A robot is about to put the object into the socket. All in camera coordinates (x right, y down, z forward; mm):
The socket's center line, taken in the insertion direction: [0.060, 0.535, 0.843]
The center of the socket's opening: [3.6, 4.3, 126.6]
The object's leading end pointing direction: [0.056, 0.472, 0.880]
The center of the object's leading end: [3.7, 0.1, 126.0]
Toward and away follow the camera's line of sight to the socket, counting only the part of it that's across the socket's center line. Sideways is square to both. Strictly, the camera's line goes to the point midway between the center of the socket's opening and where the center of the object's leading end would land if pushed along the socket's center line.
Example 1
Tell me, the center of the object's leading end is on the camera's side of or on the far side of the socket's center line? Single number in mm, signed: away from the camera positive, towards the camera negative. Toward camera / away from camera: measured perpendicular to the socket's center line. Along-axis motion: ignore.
3.2
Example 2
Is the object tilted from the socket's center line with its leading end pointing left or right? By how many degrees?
0.0°
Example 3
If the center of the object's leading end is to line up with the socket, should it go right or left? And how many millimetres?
0.4 mm left
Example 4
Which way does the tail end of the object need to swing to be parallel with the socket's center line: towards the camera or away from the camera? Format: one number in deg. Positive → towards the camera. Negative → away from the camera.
-4.2
